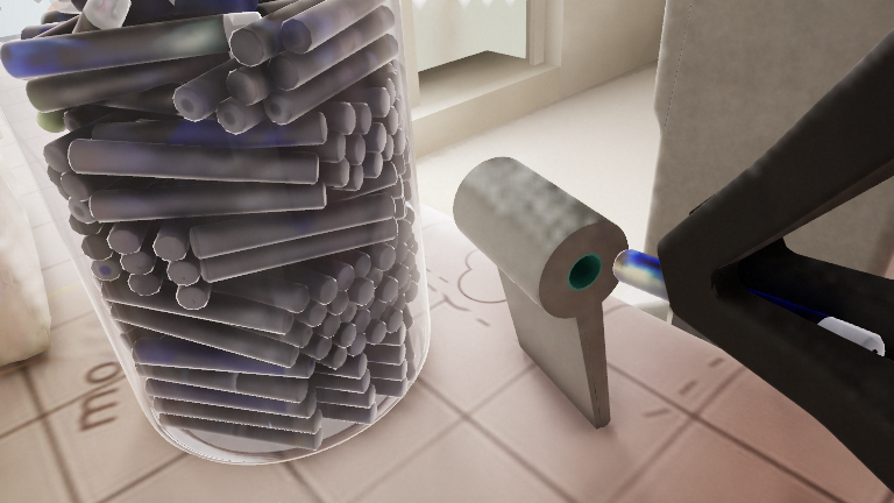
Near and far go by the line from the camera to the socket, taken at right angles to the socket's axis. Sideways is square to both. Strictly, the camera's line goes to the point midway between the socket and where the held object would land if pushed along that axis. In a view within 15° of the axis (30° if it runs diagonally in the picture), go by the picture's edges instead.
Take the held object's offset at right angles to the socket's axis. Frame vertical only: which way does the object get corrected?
Toward the bottom

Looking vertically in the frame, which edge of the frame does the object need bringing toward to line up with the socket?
The bottom edge

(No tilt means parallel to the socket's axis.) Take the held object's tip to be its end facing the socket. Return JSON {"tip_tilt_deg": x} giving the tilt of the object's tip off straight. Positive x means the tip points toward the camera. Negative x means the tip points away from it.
{"tip_tilt_deg": -10}

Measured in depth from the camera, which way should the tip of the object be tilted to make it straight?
Toward the camera

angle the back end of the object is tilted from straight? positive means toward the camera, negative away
+10°

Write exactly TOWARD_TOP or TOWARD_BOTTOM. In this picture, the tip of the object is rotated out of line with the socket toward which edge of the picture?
TOWARD_BOTTOM

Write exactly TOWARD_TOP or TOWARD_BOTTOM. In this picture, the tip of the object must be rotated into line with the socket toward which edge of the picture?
TOWARD_TOP

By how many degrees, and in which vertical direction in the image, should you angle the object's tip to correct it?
11° up

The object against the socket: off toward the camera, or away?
toward the camera

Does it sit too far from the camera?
No.
